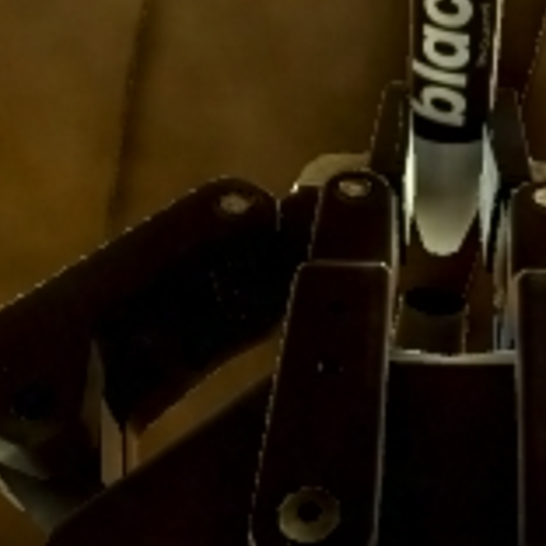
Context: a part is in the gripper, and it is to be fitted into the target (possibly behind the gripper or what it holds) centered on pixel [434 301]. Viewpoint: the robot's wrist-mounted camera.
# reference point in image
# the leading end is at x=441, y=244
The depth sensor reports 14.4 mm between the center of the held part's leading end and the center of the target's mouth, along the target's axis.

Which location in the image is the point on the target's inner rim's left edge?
x=402, y=297
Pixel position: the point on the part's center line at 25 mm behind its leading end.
x=448, y=142
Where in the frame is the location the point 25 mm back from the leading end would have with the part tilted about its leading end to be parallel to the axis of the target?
x=456, y=135
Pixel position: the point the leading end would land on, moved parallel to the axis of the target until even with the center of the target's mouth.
x=433, y=301
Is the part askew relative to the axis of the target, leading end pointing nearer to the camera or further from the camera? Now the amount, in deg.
12° further
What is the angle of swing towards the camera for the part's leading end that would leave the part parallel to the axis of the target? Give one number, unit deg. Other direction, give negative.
12
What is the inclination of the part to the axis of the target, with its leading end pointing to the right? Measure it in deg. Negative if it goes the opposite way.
4
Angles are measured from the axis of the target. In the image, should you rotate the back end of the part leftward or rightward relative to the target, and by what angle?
Rightward, 4°
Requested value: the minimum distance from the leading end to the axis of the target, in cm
0.02
